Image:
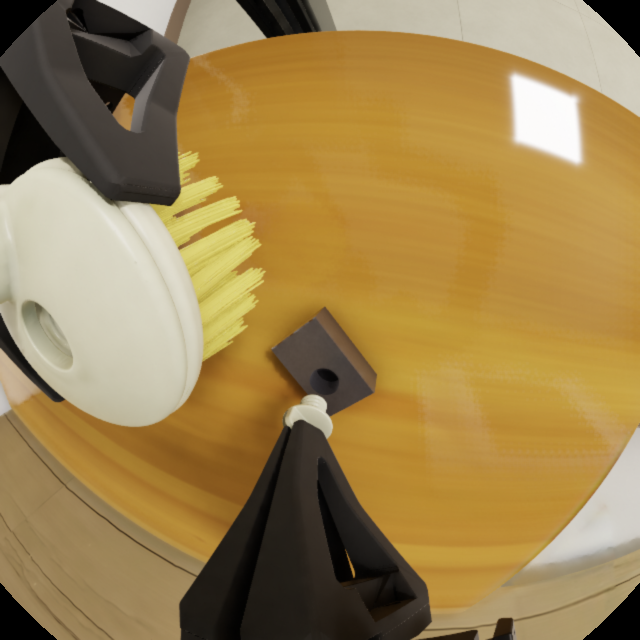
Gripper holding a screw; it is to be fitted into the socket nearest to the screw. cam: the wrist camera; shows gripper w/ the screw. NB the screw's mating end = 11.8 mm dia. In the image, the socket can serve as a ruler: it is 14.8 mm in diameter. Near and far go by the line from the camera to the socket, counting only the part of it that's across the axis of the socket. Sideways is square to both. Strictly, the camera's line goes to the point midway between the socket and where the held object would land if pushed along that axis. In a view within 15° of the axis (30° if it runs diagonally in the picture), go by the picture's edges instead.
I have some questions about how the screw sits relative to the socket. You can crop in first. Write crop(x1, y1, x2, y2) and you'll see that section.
crop(260, 340, 360, 440)
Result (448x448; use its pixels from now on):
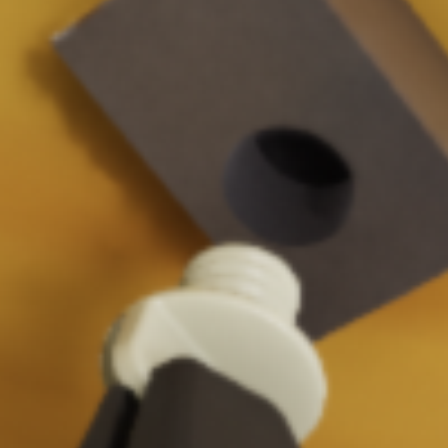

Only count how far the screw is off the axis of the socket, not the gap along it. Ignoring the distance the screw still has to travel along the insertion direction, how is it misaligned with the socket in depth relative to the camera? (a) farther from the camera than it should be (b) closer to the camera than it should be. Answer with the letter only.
a

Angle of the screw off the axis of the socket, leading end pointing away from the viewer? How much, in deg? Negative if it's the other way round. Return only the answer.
-1
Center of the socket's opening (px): [287, 188]
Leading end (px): [244, 284]
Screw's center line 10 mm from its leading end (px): [224, 346]
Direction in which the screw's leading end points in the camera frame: [0.16, -0.32, 0.93]
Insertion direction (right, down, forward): [0.23, -0.28, 0.93]
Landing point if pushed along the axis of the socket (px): [283, 201]
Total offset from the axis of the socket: 1.9 mm
